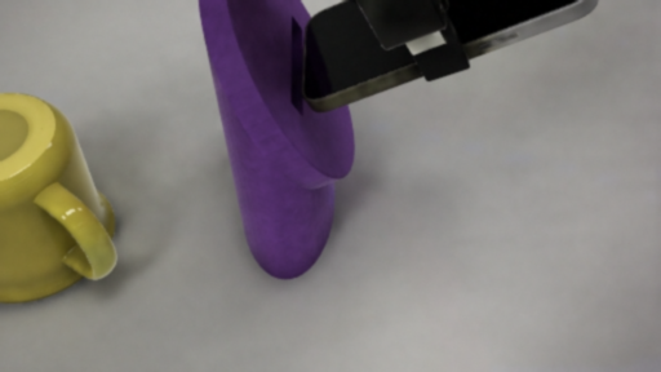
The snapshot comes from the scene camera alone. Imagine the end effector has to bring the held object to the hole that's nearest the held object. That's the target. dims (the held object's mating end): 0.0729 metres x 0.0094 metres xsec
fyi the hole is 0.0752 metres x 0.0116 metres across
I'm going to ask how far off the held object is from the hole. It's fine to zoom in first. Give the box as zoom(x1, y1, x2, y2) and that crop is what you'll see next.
zoom(250, 0, 510, 260)
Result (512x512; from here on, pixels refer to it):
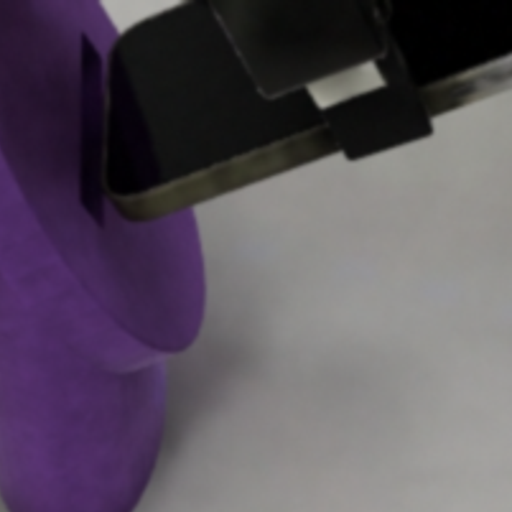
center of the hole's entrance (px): [92, 125]
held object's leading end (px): [110, 129]
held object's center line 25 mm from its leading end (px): [193, 97]
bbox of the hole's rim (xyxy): [79, 29, 103, 231]
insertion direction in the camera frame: [-0.87, 0.35, 0.34]
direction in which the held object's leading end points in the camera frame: [-0.89, 0.29, 0.35]
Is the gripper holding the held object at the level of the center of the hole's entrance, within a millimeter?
no
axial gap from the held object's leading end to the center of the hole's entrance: 5.6 mm
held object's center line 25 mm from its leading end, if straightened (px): [192, 91]
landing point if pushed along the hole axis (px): [92, 138]
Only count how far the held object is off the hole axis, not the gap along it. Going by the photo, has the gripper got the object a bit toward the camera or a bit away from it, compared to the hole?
A bit toward the camera, 4.2 mm.
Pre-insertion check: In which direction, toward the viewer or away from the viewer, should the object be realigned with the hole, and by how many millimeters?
Away from the viewer, 4.2 mm
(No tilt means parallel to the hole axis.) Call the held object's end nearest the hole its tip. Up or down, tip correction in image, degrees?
Down 4°
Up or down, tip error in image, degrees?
Up 4°
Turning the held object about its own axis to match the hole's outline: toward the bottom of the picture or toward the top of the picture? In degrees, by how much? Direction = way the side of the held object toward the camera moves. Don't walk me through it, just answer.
1° up
